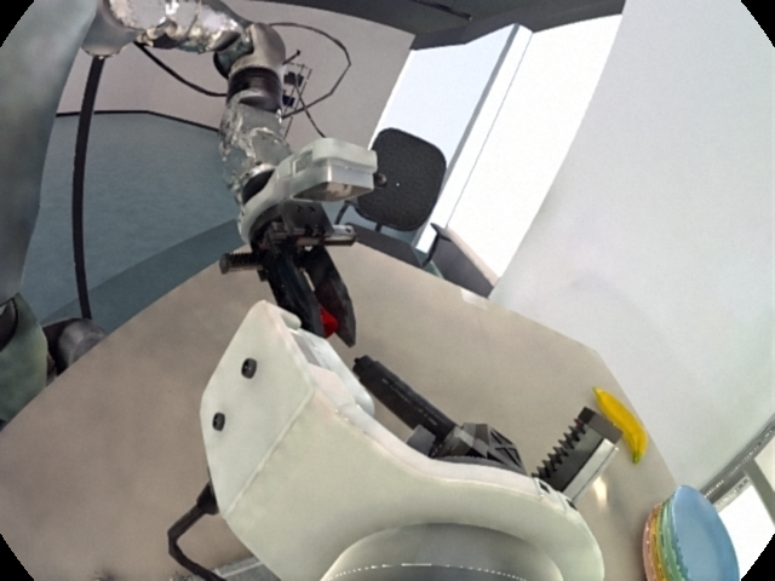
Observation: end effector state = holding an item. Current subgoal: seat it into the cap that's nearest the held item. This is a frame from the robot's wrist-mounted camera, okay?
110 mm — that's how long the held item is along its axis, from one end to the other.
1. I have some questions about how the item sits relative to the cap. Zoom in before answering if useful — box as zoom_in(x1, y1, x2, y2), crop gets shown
zoom_in(310, 290, 440, 420)
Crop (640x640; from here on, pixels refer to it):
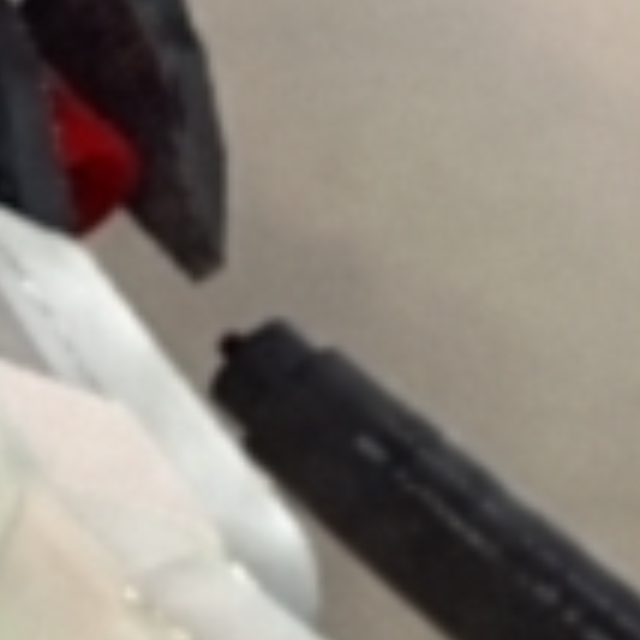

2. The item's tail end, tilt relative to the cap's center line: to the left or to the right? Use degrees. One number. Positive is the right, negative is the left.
4
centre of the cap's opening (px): (82, 196)
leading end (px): (221, 336)
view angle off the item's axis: 66°
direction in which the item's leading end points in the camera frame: [-0.72, -0.52, 0.46]
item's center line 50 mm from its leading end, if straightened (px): (503, 625)
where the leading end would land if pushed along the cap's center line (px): (85, 189)
